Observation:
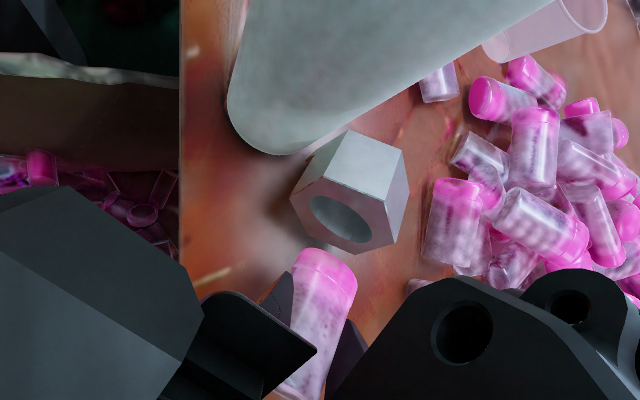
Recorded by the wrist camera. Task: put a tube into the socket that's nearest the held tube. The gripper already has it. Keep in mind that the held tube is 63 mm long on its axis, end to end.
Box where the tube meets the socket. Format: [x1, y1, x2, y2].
[190, 110, 480, 400]
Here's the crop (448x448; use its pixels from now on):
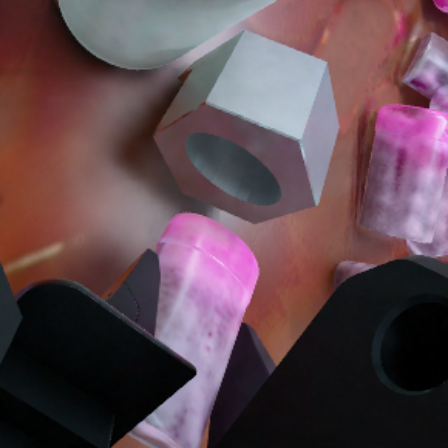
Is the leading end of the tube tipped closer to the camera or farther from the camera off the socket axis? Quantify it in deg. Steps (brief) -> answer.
If it were straight, the tube would be seen about 61° from end-on
It's seen about 58° from end-on
Its back end leans 61 - 58 = 3° closer to the camera, so its leading end points farther from the camera
Answer: Farther, 3 degrees
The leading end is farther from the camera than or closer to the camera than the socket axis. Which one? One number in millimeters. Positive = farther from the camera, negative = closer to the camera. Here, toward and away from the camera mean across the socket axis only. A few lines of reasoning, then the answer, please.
Leading end at [218, 239], socket at [232, 170]
Gap along the axis ≈ 19.3 mm
Pushed straight in, it lands at [235, 196]
Its miss has a component of 22.8 px farther from the camera
Scale that way ≈ 1.6 px/mm
Offset = 22.8 / 1.6 = 14.2 mm
Answer: 14.2
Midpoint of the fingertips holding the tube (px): [187, 297]
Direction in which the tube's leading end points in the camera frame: [0.35, -0.65, 0.67]
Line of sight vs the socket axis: 53 degrees
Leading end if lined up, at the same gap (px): [214, 214]
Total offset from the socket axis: 15.0 mm
